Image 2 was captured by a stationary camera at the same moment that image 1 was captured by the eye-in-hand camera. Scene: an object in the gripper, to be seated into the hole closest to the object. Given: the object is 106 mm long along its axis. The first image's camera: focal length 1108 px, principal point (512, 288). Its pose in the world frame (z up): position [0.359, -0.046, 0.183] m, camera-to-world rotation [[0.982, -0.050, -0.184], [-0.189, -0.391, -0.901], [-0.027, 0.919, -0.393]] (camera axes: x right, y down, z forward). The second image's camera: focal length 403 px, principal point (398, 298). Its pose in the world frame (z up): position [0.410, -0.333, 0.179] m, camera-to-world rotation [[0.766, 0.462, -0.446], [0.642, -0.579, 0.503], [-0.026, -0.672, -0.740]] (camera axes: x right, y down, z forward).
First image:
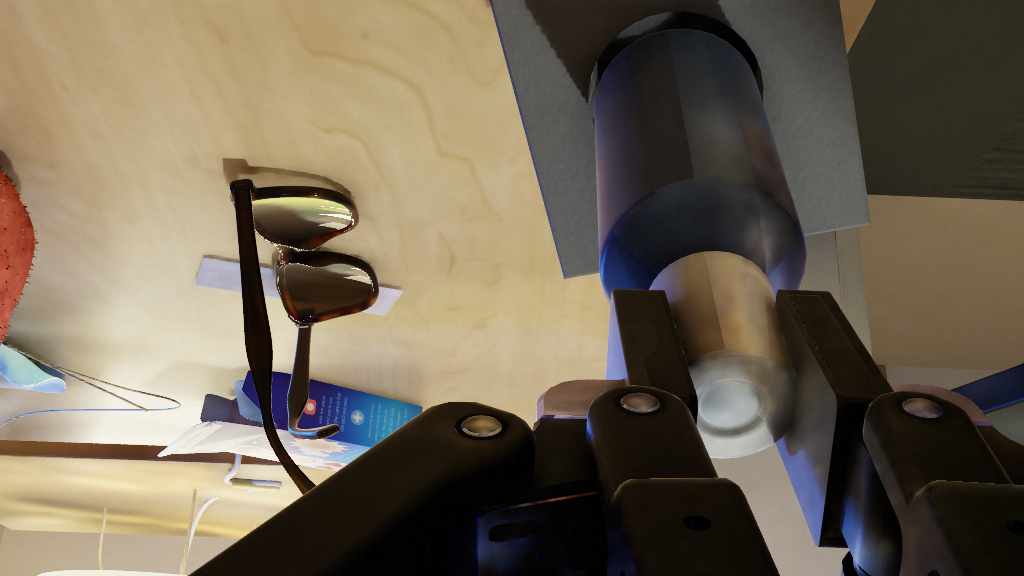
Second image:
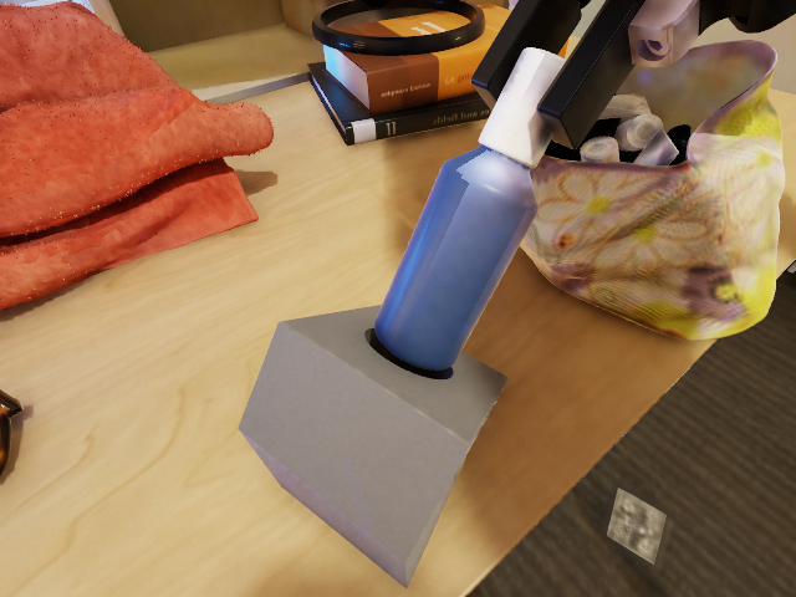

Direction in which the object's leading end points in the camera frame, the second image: [-0.39, 0.83, 0.40]
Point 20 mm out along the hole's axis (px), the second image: (430, 308)
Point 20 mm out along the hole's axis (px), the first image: (673, 123)
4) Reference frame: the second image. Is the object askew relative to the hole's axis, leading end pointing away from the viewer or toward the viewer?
Away
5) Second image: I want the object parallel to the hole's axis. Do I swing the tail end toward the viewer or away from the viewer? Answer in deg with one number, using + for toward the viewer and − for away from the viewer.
-10
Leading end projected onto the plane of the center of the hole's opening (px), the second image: (409, 351)
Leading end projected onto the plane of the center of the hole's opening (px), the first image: (674, 95)
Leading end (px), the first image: (674, 100)
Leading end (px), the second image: (413, 343)
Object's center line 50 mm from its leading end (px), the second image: (471, 232)
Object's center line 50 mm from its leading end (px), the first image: (698, 214)
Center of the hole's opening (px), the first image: (674, 96)
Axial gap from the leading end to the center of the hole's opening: 3.8 mm
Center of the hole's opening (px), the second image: (409, 351)
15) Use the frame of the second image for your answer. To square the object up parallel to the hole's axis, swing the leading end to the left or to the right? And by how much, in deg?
Right, 2°
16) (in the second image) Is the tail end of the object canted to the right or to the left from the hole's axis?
Right
